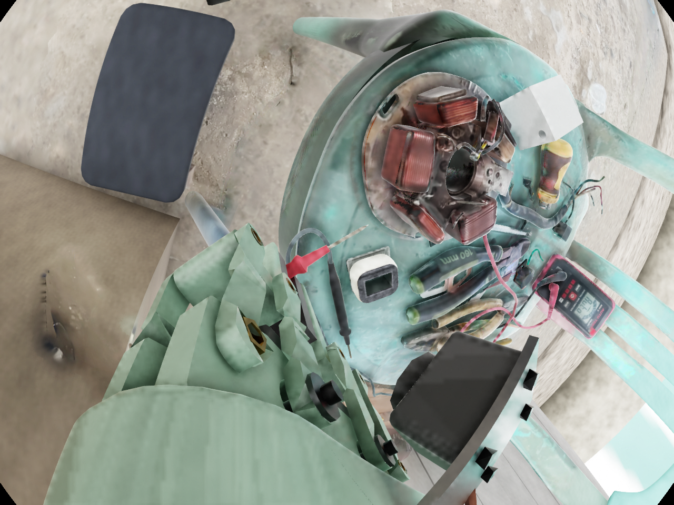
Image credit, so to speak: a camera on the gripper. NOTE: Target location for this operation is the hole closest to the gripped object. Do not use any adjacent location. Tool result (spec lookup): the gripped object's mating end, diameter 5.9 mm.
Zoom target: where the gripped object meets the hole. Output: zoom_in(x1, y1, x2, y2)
zoom_in(280, 0, 650, 370)
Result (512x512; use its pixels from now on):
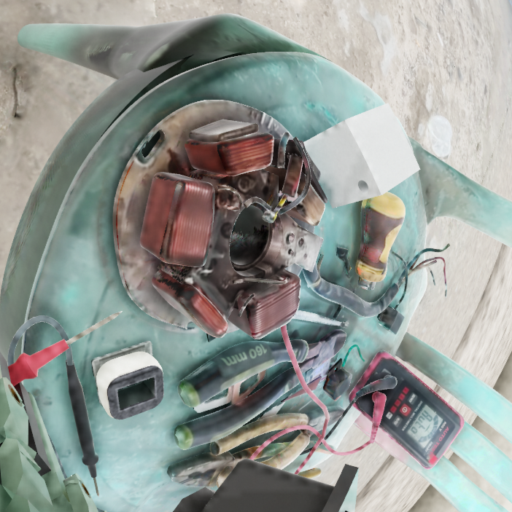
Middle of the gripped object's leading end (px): (123, 310)
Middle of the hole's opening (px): (363, 186)
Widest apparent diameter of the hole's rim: 13 px
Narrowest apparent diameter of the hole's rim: 9 px
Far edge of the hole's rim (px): (359, 188)
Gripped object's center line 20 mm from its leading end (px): (76, 338)
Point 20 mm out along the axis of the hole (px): (342, 199)
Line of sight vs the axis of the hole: 40.5°
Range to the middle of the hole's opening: 22.4 cm
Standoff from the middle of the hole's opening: 145.7 mm
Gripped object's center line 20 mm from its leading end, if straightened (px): (76, 338)
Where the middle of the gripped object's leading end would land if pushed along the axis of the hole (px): (360, 172)
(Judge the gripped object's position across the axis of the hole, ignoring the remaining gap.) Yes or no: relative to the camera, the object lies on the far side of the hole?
No
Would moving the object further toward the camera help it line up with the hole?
No
